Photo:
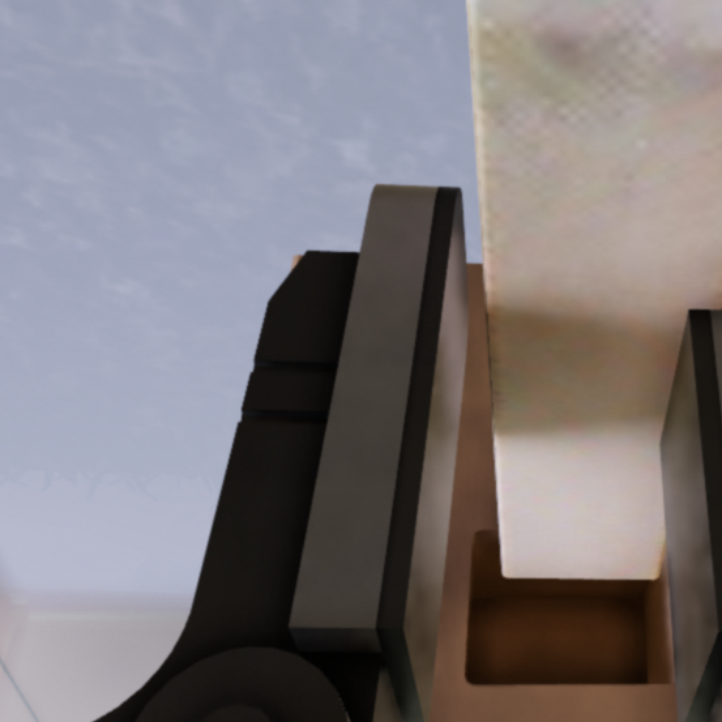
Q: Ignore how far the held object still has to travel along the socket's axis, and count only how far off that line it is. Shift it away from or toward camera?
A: Toward
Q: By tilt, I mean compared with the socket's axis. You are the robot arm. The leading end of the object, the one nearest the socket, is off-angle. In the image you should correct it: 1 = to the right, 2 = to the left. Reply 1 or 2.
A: 2
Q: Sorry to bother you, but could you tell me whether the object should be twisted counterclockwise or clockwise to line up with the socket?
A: Counterclockwise
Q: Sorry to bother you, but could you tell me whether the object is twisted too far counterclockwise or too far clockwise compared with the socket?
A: Clockwise
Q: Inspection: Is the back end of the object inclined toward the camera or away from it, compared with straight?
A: The back end is inclined 2° toward the camera.
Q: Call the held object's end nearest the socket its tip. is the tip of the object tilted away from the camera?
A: yes
